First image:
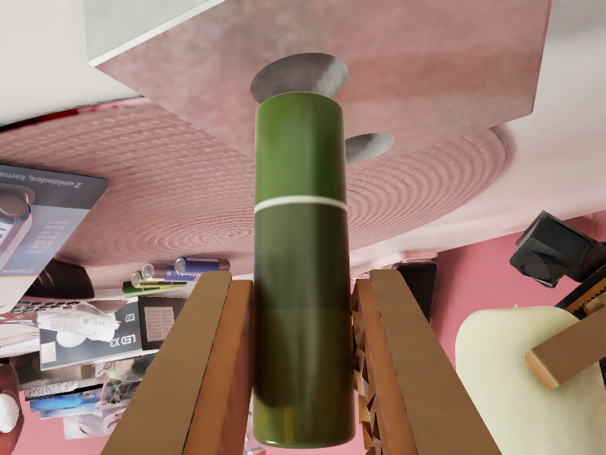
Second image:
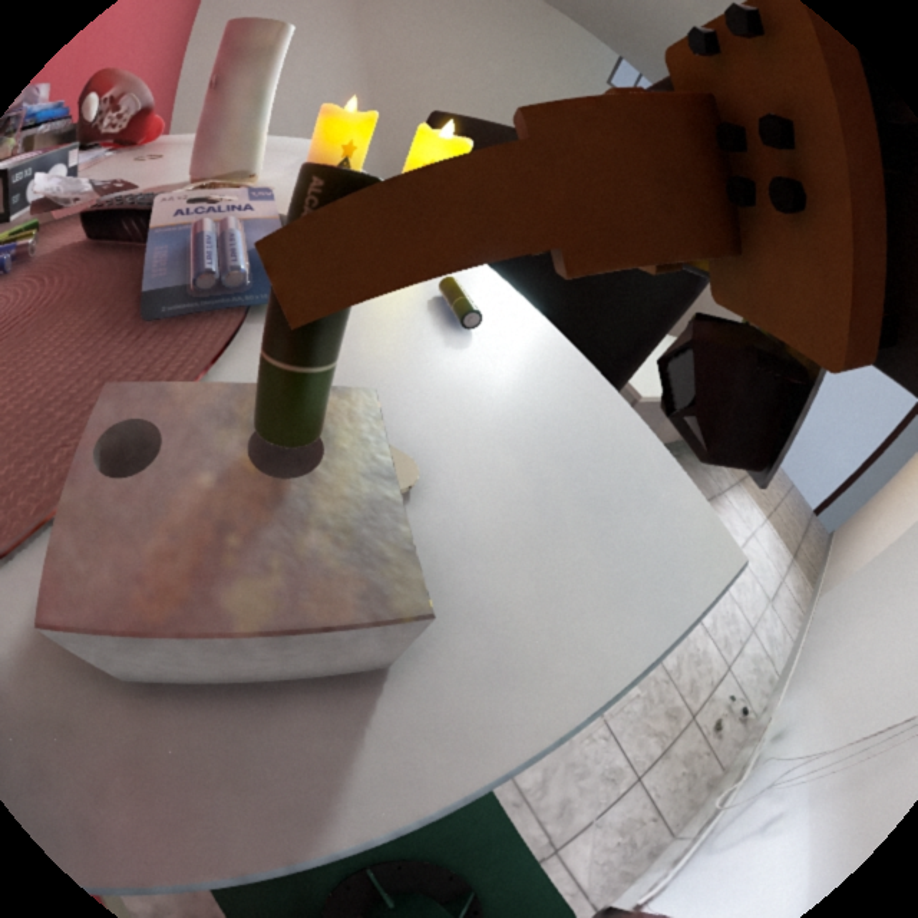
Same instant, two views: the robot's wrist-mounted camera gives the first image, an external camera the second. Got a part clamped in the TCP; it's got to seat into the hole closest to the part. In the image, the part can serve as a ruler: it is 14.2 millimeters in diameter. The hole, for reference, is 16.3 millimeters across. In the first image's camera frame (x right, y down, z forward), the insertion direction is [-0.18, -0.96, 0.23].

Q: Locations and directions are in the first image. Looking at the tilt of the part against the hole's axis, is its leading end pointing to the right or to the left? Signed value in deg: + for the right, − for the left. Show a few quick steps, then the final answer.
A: Leading end at x=299, y=104
50 mm back along its center line: x=304, y=438
If it were straight, that would be at x=364, y=432
The difference has a component of 59.7 px to the left
At about 7.32 px/mm, that's 59.7 / 7.32 = 8.2 mm
Its back end leans asin(8.2 / 50) = 9° that way, so its leading end points to the right
Answer: 9
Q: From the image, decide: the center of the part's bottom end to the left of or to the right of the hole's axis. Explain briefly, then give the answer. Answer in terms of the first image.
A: Leading end at x=299, y=104, hole at x=299, y=83
Gap along the axis ≈ 3.7 mm
Pushed straight in, it lands at x=295, y=84
Its miss has a component of 4.1 px to the left
Scale that way ≈ 6.11 px/mm
Offset = 4.1 / 6.11 = 0.7 mm
Answer: Left
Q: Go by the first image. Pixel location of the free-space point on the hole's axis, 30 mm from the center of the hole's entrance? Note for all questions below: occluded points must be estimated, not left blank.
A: x=335, y=262
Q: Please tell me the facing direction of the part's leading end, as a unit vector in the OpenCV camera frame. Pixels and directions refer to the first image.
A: [-0.01, -0.97, 0.24]
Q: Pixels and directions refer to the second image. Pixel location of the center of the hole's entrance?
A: x=285, y=447
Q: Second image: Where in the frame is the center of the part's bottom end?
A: x=287, y=432
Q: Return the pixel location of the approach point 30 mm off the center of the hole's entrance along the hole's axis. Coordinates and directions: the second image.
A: x=296, y=318
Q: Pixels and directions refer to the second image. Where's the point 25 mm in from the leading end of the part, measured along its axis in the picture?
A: x=307, y=315
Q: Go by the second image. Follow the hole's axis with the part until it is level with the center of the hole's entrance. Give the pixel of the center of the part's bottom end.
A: x=286, y=445
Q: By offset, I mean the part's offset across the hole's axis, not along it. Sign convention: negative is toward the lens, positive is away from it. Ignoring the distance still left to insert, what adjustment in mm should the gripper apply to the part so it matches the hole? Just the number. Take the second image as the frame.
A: -0.6
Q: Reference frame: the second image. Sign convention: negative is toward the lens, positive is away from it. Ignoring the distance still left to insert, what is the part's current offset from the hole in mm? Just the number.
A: 0.6
